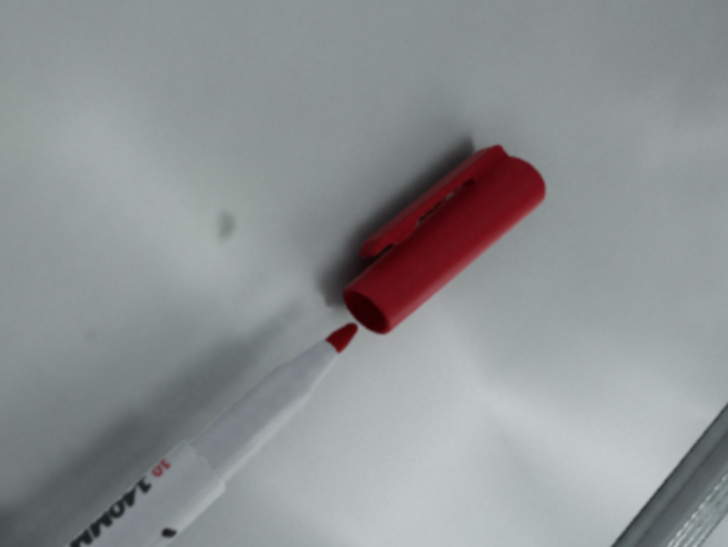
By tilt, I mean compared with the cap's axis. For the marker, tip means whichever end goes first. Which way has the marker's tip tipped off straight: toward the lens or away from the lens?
Away from the lens, by 2°.
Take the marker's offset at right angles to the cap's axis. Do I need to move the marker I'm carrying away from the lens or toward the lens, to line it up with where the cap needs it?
I need to move it away from the lens.
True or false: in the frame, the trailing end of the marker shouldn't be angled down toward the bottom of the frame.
True
